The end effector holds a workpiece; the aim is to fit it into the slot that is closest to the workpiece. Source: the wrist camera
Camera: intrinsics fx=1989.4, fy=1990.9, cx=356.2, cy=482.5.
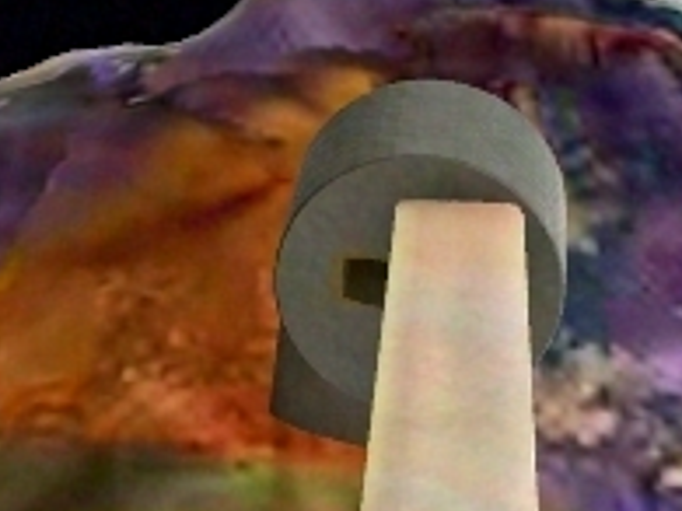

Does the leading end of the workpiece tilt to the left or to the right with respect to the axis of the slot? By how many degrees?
1 deg left
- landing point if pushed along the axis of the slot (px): (460, 204)
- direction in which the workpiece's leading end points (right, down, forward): [0.06, -0.46, 0.88]
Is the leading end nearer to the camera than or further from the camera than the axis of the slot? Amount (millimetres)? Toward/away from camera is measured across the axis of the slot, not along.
17.0 mm nearer
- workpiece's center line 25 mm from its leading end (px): (458, 262)
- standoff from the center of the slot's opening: 1.1 mm
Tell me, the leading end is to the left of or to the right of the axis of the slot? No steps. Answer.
right
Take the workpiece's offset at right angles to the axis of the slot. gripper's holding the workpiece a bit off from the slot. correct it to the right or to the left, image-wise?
to the left
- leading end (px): (460, 207)
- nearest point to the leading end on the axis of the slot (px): (417, 293)
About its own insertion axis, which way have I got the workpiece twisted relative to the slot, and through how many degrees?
Counterclockwise, through 7 degrees.
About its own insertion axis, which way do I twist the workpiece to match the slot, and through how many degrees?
Clockwise, through 7 degrees.
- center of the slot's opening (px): (418, 290)
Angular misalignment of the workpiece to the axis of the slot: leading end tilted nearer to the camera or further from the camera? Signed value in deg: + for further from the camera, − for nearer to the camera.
6
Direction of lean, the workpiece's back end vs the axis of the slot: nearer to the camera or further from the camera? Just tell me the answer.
nearer
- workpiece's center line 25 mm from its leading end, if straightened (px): (453, 277)
